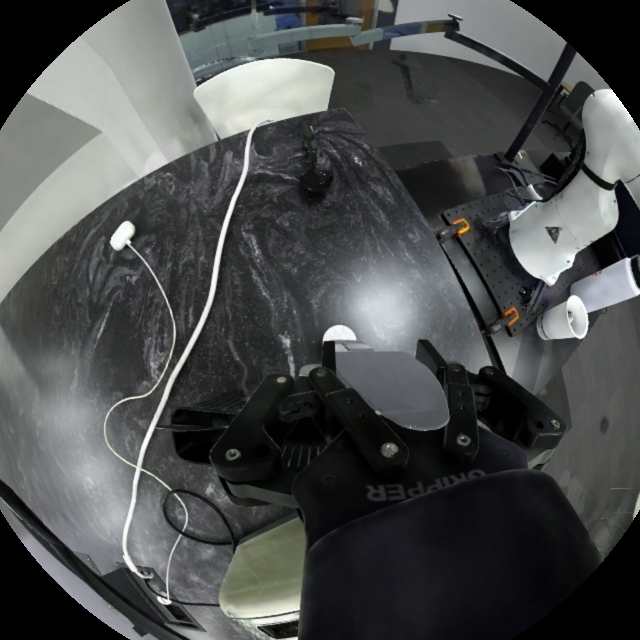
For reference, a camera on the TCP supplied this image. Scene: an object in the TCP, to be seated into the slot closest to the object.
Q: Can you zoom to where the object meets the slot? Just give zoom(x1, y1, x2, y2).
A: zoom(290, 280, 390, 380)
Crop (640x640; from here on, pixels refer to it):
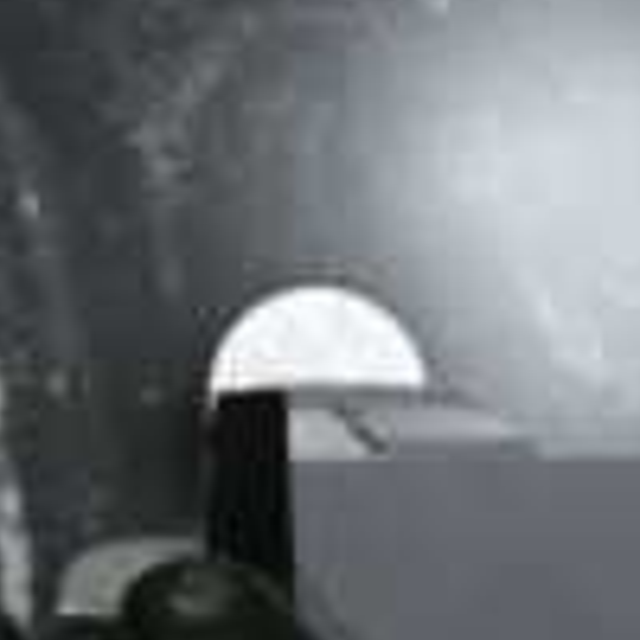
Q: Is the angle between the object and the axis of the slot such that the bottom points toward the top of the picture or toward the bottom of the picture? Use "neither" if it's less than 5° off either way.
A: Up
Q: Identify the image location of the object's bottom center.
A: (395, 392)
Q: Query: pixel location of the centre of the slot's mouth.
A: (318, 395)
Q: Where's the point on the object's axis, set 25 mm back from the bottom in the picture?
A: (411, 407)
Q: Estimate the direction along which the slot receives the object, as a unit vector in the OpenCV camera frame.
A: [0.00, 0.20, 0.98]
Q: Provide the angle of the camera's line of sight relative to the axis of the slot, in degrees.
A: 8
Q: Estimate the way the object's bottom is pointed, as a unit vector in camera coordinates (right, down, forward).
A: [0.01, -0.02, 1.00]
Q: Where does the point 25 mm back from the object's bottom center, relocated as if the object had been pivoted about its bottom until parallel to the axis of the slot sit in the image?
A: (413, 376)
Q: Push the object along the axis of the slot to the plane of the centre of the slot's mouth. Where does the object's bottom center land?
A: (395, 393)
